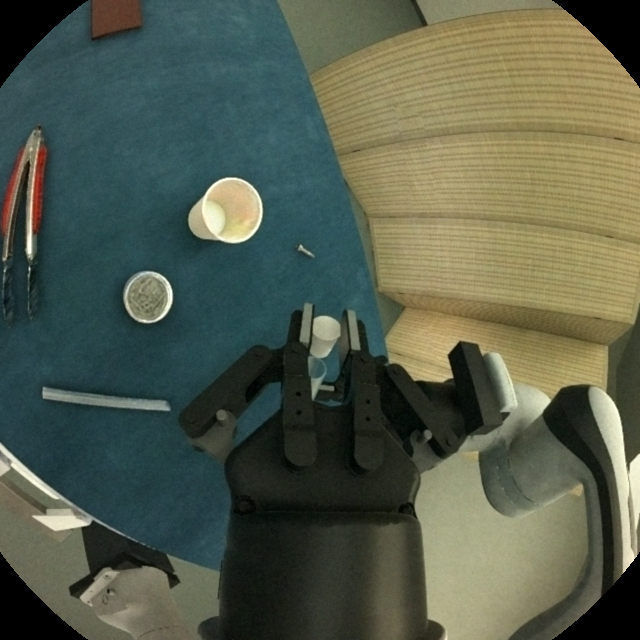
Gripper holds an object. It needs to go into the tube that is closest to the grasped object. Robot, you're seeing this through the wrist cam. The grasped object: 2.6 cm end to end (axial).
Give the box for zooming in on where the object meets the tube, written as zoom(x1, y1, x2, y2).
zoom(260, 300, 360, 400)
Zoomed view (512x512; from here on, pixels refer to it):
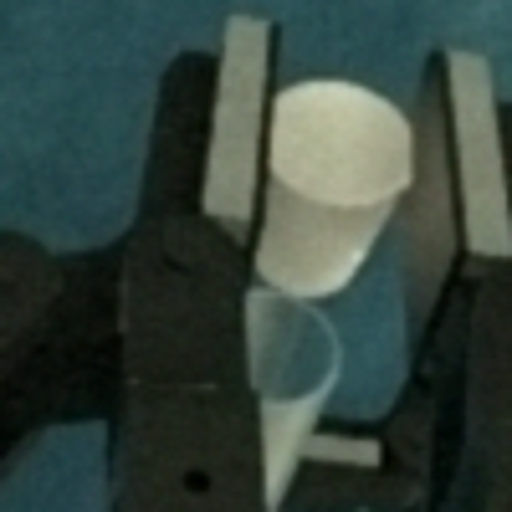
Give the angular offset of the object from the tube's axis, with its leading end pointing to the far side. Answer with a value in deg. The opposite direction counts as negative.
2
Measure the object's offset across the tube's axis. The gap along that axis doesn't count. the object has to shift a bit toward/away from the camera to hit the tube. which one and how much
toward, 6.4 mm
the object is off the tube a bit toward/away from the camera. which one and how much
away, 6.4 mm
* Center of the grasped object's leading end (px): (302, 254)
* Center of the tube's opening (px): (272, 345)
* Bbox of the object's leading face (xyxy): [249, 210, 354, 299]
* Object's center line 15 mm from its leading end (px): (322, 191)
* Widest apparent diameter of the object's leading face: 107 px
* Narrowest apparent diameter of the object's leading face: 86 px
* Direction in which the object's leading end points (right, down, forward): [-0.18, 0.65, 0.74]
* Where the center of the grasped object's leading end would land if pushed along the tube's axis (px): (281, 311)
